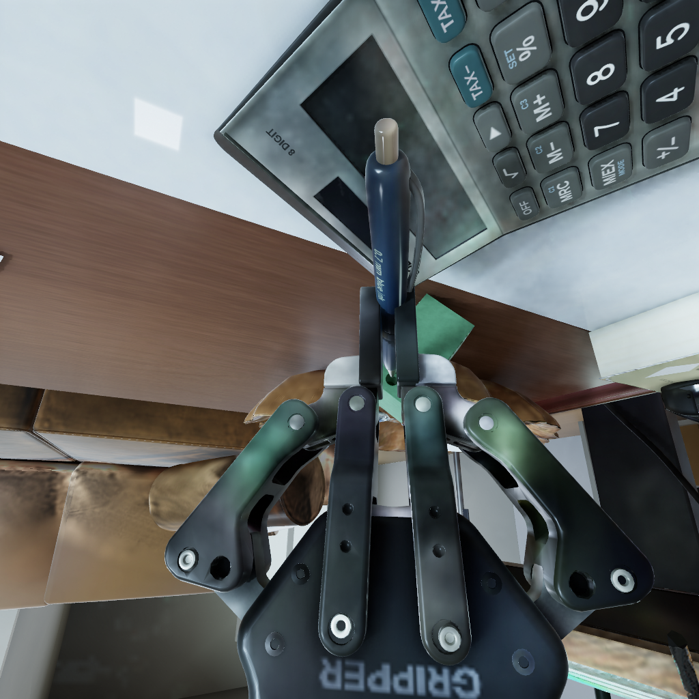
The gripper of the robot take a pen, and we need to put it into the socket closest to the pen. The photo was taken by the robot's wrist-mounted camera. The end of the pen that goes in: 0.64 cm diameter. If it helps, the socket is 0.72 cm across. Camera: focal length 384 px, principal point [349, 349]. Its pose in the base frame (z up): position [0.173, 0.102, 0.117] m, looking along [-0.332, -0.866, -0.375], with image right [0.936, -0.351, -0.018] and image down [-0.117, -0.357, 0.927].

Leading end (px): [392, 375]
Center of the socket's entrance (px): [392, 379]
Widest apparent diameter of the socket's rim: 14 px
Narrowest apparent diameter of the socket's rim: 13 px
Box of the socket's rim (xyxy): [385, 372, 398, 385]
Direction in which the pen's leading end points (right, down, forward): [0.10, 0.41, 0.90]
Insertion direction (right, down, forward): [0.00, 0.38, 0.93]
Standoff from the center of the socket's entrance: 0.9 mm
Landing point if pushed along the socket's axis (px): [392, 376]
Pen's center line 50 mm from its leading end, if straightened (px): [404, 338]
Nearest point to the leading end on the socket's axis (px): [392, 378]

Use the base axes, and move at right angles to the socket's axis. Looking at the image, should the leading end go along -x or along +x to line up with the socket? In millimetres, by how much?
+x, 0.1 mm

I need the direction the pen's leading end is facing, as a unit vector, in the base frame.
[-0.25, -0.97, 0.04]

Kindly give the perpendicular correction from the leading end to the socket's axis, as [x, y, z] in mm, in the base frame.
[0.1, 0.0, 1.6]

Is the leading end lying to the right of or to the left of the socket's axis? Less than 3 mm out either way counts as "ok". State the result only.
ok

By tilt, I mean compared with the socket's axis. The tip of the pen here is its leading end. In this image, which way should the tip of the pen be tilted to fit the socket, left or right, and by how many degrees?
Left, 6 degrees

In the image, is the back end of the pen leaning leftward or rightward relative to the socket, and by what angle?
Leftward, 6°

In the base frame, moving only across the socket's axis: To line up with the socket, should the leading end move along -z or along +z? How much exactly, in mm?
+z, 1.6 mm

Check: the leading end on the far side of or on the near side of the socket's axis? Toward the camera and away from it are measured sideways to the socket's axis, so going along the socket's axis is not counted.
Far side
